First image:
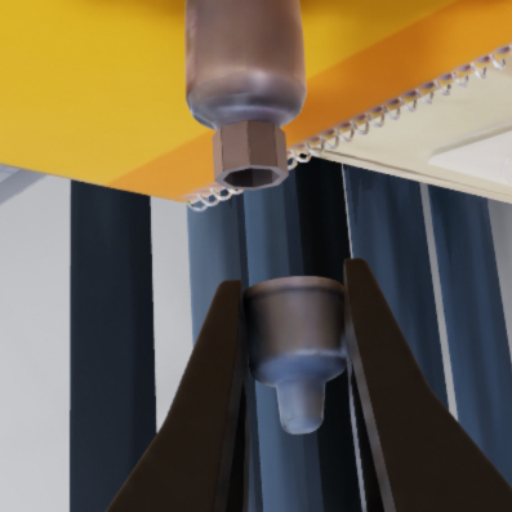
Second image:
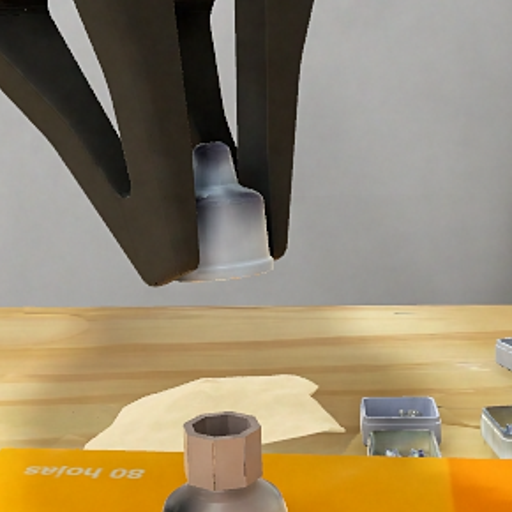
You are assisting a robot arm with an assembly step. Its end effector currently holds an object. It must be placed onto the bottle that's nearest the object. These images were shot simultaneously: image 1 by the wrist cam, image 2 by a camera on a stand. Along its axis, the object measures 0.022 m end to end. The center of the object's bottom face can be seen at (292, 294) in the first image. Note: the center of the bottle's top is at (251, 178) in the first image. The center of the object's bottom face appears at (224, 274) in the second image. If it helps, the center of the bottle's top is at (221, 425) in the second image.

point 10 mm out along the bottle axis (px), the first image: (255, 232)
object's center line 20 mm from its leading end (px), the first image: (301, 417)
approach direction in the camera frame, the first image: [-0.12, -0.93, 0.34]
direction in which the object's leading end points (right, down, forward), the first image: [-0.13, -0.88, 0.46]
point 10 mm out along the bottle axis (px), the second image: (219, 365)
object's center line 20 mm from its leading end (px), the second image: (210, 155)
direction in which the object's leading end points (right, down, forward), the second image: [0.11, 0.99, 0.03]
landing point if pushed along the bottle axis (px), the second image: (228, 406)
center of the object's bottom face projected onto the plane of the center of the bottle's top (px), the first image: (282, 162)
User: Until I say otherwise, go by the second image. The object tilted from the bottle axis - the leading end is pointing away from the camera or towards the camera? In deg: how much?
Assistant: towards, 6 degrees
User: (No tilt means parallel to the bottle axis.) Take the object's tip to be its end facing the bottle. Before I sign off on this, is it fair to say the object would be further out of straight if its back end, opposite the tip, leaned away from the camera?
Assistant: Yes
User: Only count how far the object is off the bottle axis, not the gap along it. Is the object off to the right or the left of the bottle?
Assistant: It's off to the right.
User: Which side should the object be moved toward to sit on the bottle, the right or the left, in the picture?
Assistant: left
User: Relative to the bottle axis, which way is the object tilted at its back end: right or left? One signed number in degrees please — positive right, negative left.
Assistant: -4
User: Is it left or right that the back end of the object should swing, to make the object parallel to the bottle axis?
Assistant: right
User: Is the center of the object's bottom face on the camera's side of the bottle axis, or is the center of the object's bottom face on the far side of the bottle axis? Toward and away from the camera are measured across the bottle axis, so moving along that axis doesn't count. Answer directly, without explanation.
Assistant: far side
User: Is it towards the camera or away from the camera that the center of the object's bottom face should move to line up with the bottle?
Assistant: towards
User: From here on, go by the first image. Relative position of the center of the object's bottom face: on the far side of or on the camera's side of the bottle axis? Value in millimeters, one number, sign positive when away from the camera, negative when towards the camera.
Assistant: -6.6
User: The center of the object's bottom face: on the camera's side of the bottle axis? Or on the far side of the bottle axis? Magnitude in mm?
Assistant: camera's side, 6.6 mm
